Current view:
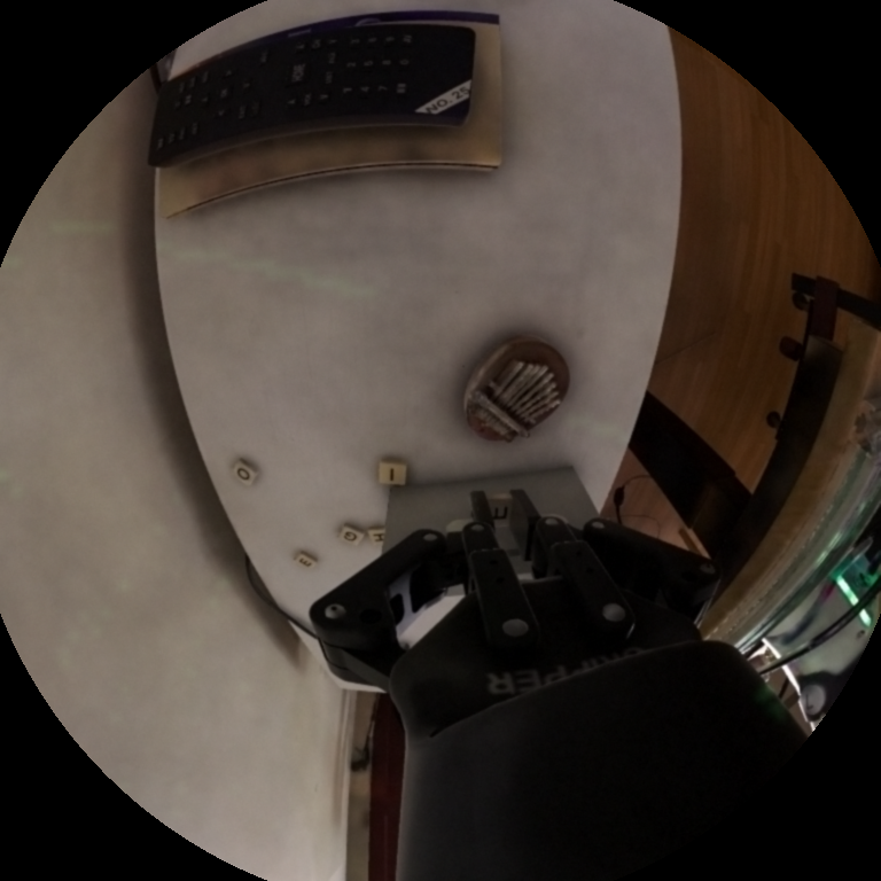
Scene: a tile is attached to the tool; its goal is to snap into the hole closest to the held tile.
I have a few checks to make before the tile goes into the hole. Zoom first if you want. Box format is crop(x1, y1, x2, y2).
crop(440, 480, 560, 600)
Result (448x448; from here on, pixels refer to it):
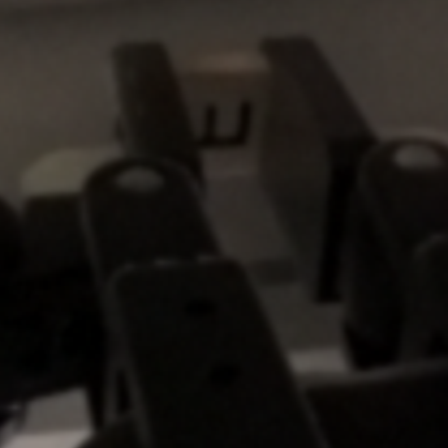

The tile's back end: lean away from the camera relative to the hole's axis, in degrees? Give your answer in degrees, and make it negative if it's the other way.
6.7

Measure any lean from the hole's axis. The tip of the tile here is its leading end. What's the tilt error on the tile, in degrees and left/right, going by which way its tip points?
4.6° left

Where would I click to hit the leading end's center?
(201,169)

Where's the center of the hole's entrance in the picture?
(274,272)

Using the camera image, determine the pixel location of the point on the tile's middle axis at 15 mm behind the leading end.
(209,87)

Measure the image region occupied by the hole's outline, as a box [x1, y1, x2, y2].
[209, 250, 339, 293]

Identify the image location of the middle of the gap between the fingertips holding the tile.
(205,106)

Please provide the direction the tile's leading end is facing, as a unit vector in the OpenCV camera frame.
[0.02, 0.90, 0.44]

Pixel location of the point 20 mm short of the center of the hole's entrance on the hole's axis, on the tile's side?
(279,190)

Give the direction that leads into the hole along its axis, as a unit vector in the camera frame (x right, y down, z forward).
[0.12, 0.84, 0.53]

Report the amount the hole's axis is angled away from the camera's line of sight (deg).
37.6 degrees

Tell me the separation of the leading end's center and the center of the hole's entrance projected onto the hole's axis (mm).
24.5 mm

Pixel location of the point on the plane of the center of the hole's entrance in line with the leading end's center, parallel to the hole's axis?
(202,271)

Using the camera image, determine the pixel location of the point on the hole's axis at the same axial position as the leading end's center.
(280,169)
